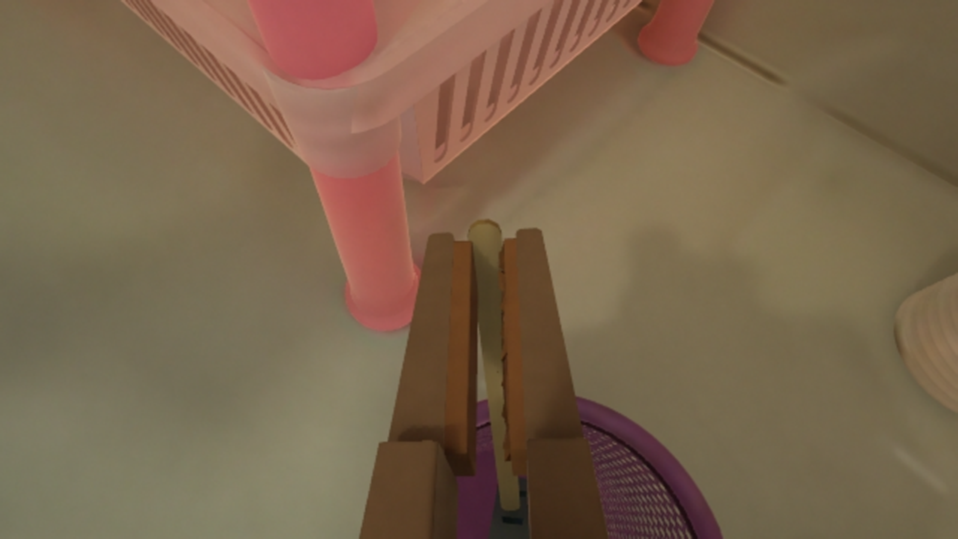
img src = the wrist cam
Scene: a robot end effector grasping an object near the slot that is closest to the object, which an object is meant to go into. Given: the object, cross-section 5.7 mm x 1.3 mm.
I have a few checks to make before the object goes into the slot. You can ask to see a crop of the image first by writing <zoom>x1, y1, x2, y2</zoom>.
<zoom>420, 389, 570, 539</zoom>
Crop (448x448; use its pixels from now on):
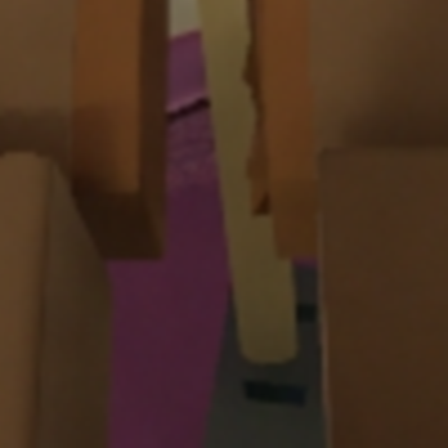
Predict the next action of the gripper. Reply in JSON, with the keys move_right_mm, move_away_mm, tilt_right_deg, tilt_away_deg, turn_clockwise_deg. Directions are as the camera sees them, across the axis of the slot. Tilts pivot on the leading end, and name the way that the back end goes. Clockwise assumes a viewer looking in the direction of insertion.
{"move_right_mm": 0.0, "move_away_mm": -2.9, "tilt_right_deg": 0, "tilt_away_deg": 14, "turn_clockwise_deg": 9}
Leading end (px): [270, 356]
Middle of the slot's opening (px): [273, 393]
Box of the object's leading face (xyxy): [245, 349, 294, 364]
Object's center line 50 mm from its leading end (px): [244, 84]
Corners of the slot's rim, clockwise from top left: [243, 380], [307, 386], [304, 406], [240, 399]
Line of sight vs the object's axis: 23.0 degrees
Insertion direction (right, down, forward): [0.10, 0.89, 0.45]
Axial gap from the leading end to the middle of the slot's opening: 1.7 mm
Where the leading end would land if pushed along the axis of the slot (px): [271, 367]
